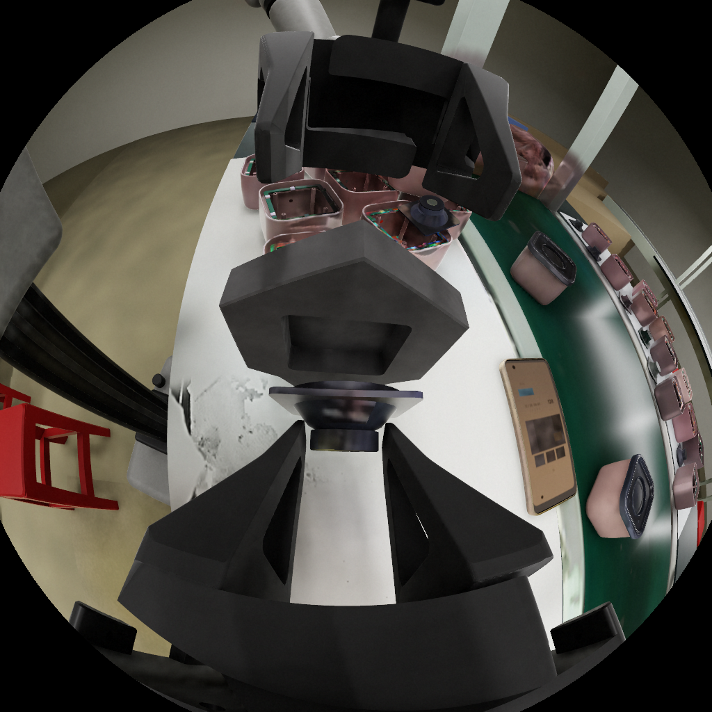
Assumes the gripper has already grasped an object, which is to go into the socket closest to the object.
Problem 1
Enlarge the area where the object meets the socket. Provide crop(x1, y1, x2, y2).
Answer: crop(240, 250, 490, 500)
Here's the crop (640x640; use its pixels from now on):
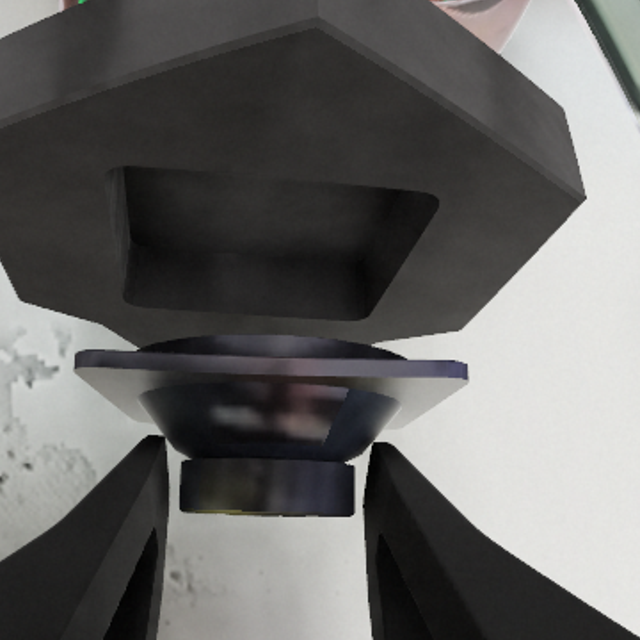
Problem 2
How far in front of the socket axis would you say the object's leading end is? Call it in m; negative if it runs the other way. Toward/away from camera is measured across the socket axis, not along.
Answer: 0.0053
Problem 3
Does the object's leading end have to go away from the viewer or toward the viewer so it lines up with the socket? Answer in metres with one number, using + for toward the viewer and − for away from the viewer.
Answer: -0.0053
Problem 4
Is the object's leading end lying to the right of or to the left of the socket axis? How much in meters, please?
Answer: Right, 0.0024 m
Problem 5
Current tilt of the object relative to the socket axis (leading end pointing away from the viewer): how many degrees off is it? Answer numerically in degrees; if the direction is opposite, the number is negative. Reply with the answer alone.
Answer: -6
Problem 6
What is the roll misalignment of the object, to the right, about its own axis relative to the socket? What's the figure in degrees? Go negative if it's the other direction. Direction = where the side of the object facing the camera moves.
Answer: -6
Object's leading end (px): [270, 365]
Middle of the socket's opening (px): [259, 258]
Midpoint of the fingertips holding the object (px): [267, 468]
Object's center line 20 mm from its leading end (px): [267, 487]
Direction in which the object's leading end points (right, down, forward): [0.02, -0.94, 0.35]
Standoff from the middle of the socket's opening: 0.0224 m
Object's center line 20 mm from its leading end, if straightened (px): [268, 485]
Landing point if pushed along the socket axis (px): [272, 245]
